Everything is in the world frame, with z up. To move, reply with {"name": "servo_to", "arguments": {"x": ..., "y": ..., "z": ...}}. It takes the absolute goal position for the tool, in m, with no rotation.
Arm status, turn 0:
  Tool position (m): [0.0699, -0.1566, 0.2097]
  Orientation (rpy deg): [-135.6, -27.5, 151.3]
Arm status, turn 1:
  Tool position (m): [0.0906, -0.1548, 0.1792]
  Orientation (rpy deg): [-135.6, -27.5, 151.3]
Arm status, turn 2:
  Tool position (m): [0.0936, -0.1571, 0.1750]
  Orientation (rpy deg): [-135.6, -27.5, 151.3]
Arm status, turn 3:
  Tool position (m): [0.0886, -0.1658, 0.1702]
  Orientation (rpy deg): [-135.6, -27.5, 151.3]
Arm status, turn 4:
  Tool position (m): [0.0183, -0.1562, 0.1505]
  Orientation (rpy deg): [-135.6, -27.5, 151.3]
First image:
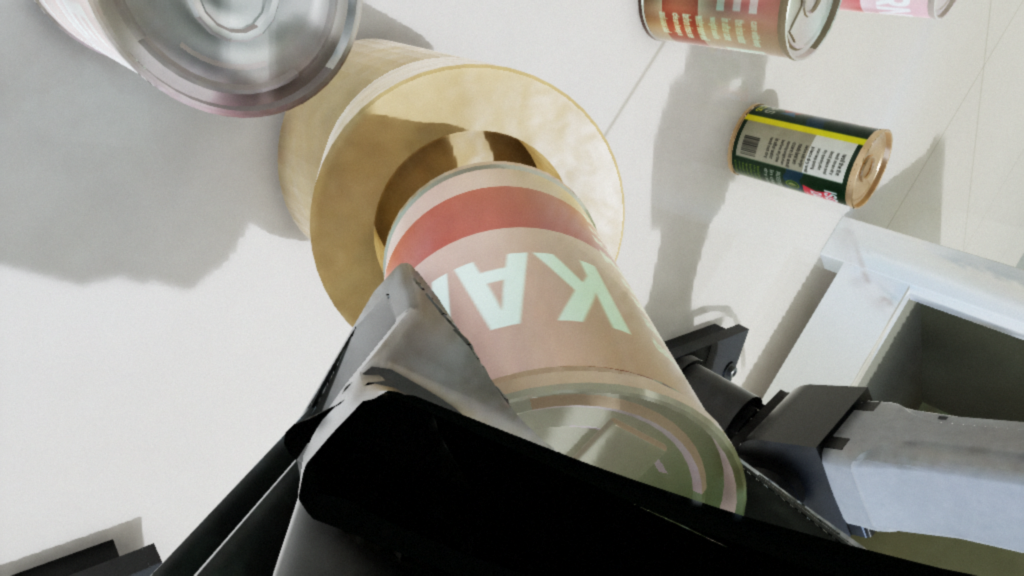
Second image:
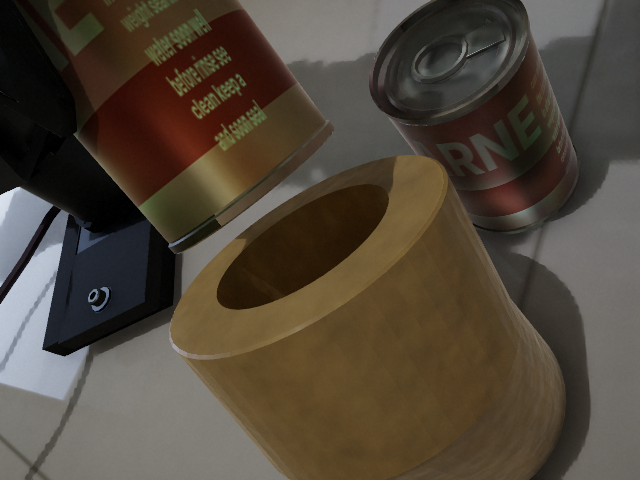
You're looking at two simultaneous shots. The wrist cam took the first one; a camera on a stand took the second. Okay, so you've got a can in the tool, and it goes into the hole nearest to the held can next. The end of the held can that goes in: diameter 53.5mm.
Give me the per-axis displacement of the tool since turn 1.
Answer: [-0.0723, -0.0014, -0.0287]

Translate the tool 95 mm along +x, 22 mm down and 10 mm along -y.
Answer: {"name": "servo_to", "arguments": {"x": 0.1133, "y": -0.1662, "z": 0.1285}}
